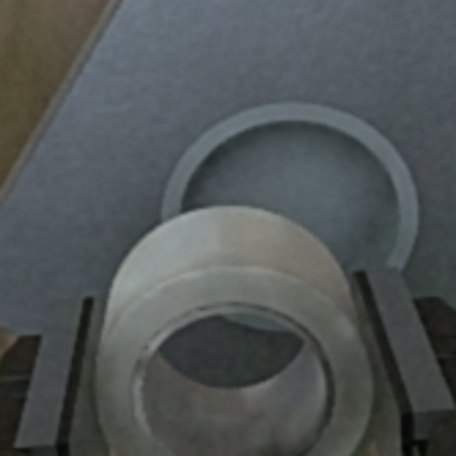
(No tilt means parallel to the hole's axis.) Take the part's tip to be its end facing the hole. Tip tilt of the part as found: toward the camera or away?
As found, the tip is tilted 4.4° away from the camera.
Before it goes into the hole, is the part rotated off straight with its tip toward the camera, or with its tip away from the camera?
It's rotated with its tip away from the camera.
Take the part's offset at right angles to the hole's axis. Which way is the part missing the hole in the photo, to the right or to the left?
It's missing it to the left.
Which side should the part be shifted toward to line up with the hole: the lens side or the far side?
the lens side
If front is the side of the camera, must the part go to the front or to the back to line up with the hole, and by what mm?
To the front, 1.7 mm.
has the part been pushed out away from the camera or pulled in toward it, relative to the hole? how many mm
pushed out away from the camera, 1.7 mm
